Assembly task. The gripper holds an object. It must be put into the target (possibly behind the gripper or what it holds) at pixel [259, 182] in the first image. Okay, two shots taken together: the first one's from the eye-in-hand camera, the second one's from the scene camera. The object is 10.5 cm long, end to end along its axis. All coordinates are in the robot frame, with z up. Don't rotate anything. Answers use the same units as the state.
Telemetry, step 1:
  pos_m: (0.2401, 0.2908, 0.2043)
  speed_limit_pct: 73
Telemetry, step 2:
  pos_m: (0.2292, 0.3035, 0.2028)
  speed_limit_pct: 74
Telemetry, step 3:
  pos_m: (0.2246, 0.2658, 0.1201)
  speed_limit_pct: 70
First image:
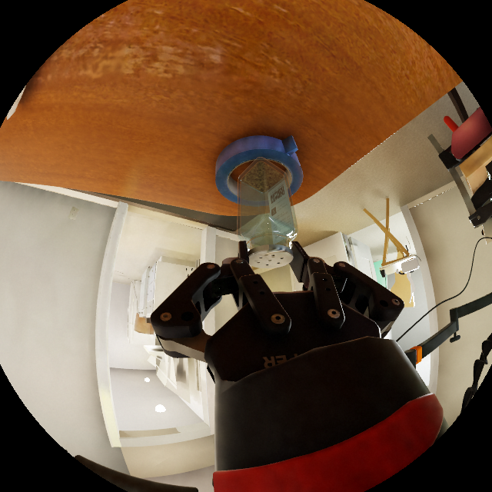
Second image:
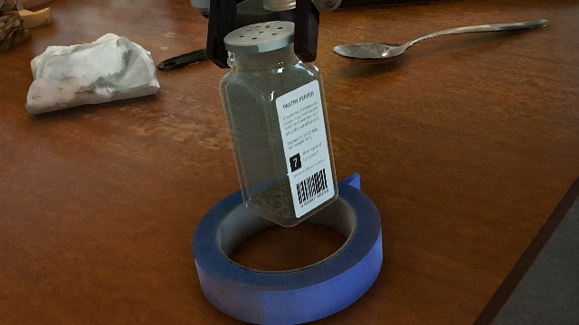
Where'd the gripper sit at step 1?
(0.2401, 0.2908, 0.2043)
